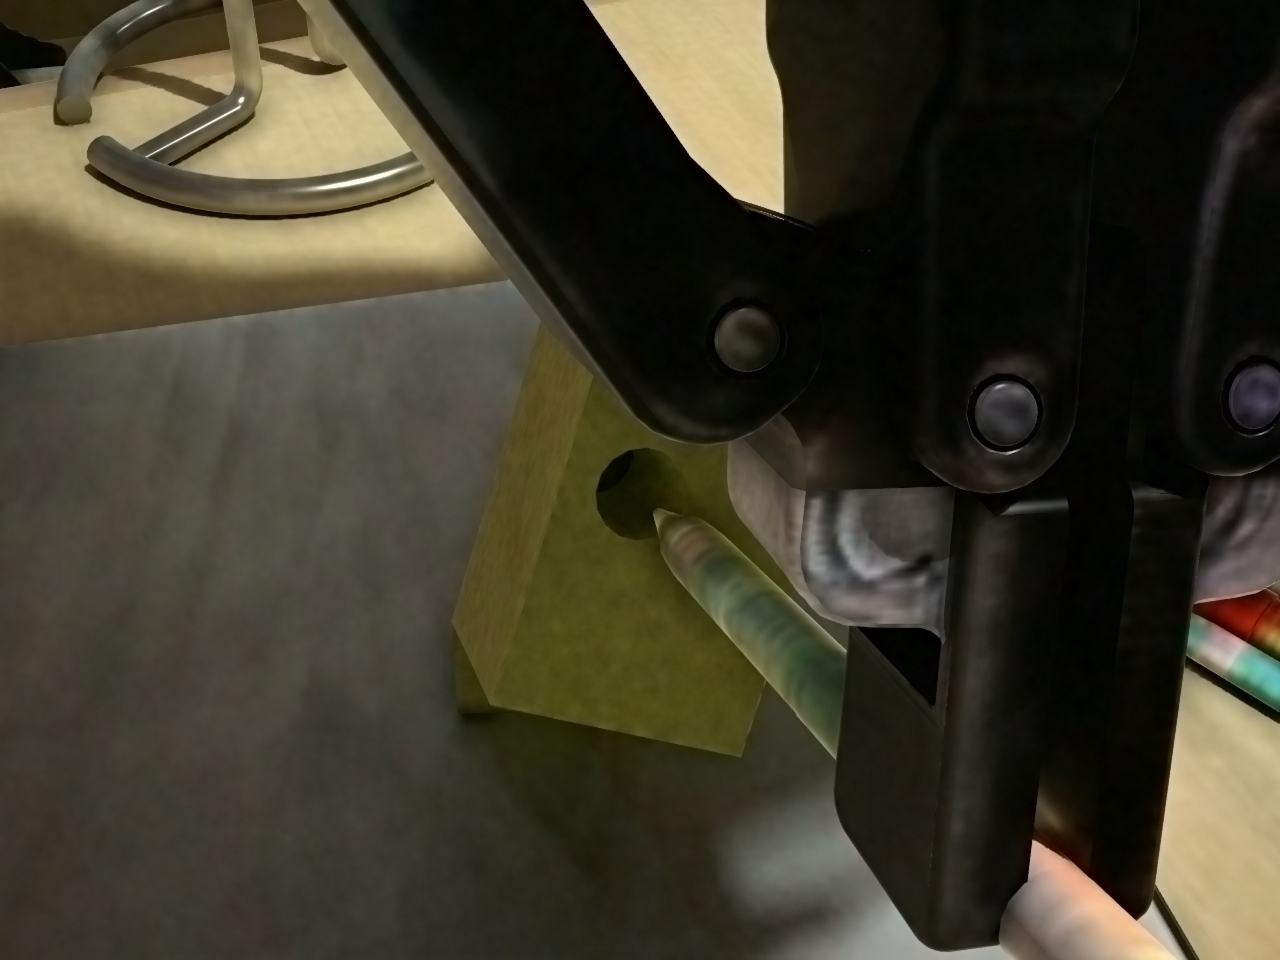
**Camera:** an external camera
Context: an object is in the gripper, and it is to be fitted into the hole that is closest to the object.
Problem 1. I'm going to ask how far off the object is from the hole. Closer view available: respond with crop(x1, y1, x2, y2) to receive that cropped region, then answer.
crop(540, 400, 780, 640)
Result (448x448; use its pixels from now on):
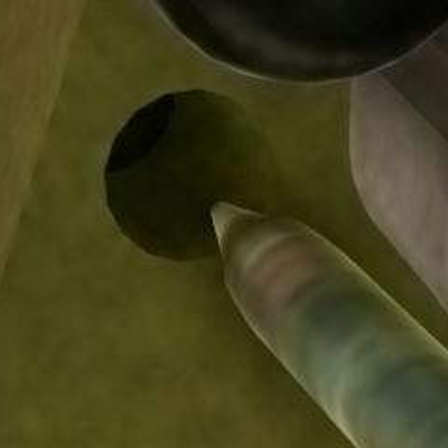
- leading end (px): (219, 210)
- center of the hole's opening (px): (190, 175)
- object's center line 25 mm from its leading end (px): (316, 311)
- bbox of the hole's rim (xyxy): [104, 88, 274, 261]
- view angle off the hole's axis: 20°
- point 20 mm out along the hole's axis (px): (263, 238)
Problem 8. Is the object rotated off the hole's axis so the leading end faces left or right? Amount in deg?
0°
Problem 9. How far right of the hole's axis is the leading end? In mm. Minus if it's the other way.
2.3
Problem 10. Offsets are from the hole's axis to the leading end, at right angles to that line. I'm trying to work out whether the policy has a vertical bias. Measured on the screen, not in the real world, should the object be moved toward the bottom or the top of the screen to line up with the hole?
Top
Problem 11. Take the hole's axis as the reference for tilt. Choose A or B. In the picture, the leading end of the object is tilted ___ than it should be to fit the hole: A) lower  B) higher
B
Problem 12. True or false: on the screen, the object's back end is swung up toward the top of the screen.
False
